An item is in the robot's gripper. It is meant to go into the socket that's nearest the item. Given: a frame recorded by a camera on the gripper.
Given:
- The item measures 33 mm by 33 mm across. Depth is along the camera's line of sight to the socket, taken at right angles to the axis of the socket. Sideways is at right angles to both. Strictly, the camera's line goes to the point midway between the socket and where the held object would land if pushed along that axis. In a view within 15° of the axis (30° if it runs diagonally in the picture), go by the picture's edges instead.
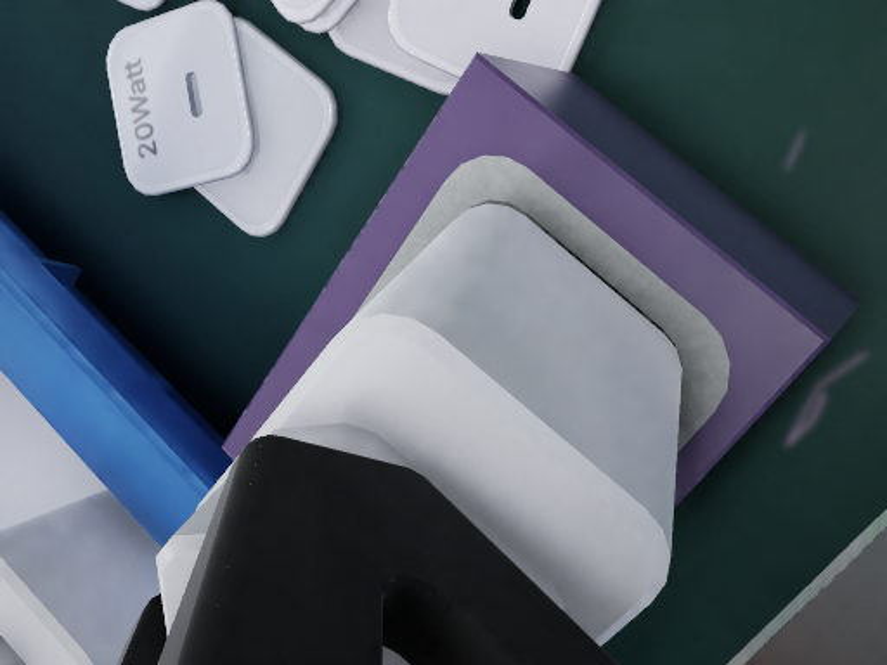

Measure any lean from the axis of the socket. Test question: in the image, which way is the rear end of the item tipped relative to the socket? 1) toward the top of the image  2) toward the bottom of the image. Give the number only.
2

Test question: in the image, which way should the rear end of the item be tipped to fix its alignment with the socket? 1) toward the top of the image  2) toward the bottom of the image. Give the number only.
1

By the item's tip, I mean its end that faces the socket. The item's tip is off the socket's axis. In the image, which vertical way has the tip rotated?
Up

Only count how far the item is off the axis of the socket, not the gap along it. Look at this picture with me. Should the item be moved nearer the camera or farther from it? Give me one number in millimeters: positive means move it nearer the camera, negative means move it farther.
-2.3 mm

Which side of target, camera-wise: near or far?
Near.

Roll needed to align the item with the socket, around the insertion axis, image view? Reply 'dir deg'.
ccw 5

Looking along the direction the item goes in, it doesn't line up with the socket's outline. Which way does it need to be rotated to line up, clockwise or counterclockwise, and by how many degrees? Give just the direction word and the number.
counterclockwise 5

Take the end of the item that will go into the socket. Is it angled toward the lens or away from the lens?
Away from the lens

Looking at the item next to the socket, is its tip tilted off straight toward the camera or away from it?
Its tip is tilted off away from the camera.

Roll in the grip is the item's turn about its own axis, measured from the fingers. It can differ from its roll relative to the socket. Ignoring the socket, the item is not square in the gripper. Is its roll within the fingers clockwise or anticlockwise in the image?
Clockwise

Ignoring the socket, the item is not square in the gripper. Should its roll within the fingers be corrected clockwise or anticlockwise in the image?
Anticlockwise
